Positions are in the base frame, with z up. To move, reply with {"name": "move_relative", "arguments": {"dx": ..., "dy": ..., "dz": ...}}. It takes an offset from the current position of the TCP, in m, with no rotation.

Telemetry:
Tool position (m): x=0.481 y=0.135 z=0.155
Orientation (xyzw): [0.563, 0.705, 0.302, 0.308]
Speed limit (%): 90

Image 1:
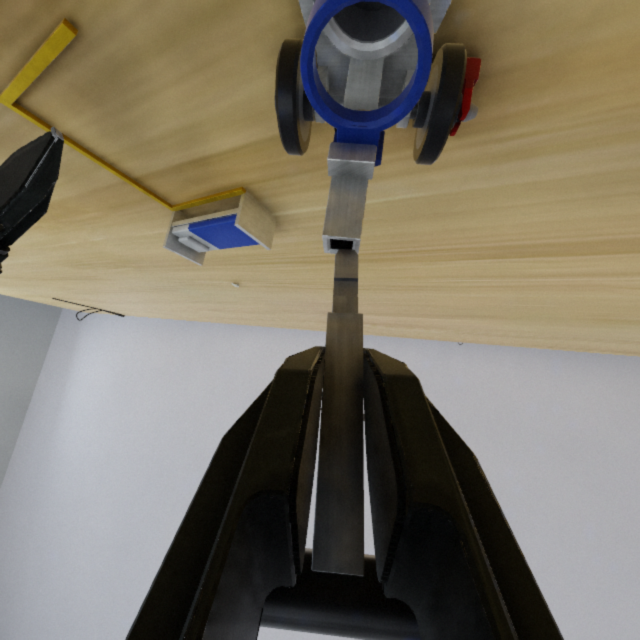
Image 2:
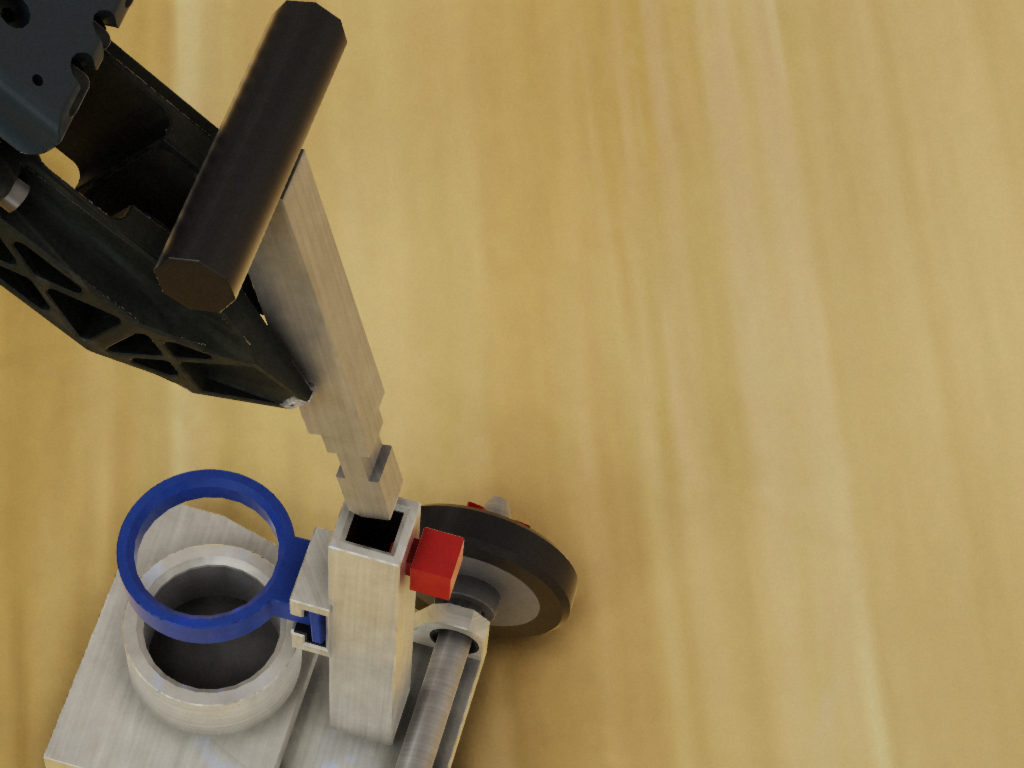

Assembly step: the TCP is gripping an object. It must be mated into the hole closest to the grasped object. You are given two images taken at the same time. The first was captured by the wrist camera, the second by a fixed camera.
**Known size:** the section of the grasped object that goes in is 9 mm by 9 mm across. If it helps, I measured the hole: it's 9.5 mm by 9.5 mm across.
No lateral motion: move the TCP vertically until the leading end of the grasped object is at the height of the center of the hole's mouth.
{"name": "move_relative", "arguments": {"dx": 0.000, "dy": 0.000, "dz": -0.003}}
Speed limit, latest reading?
90%
